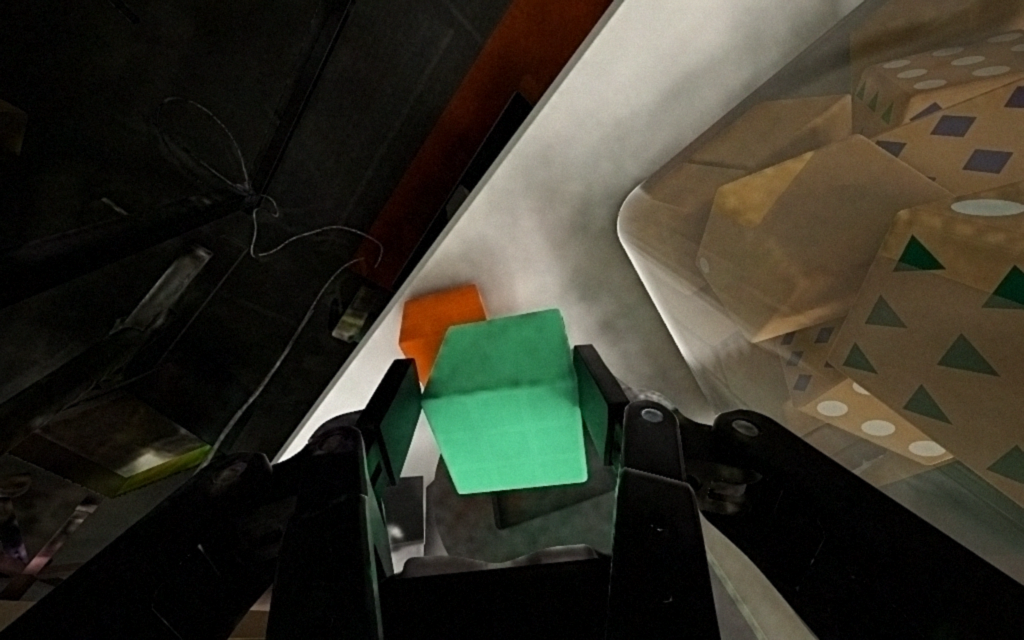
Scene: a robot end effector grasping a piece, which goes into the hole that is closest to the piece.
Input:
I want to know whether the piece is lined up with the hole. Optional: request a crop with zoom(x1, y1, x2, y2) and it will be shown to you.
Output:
zoom(390, 360, 670, 640)
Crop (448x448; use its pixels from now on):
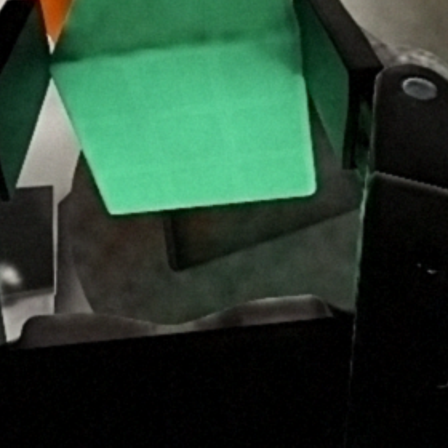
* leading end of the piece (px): [209, 127]
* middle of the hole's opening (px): [244, 150]
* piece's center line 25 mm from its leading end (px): [193, 72]
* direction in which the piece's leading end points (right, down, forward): [0.21, 0.85, 0.48]
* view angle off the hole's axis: 32 degrees
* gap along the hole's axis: 1.77 cm
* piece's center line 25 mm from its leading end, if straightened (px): [188, 79]
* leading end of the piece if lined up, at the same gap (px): [233, 120]
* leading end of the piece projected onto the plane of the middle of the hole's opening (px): [222, 156]

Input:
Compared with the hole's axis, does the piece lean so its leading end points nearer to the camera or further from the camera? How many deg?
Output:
4 degrees nearer

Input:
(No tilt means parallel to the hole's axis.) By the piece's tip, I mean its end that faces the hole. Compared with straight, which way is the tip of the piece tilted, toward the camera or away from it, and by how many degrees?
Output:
Toward the camera, 4°

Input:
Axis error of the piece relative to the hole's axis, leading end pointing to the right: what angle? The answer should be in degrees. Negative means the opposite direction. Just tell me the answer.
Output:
-5

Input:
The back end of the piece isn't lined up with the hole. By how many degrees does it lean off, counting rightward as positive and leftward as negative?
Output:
+5°

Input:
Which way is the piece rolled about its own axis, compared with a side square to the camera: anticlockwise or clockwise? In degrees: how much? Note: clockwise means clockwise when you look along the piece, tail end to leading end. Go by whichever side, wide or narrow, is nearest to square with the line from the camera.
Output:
14 degrees clockwise

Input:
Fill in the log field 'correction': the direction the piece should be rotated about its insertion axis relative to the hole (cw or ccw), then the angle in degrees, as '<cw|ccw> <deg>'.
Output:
ccw 12

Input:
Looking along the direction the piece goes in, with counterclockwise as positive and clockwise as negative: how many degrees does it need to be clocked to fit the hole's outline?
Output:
12°

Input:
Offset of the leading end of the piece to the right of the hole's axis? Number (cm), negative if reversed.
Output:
-0.78
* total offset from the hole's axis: 0.79 cm
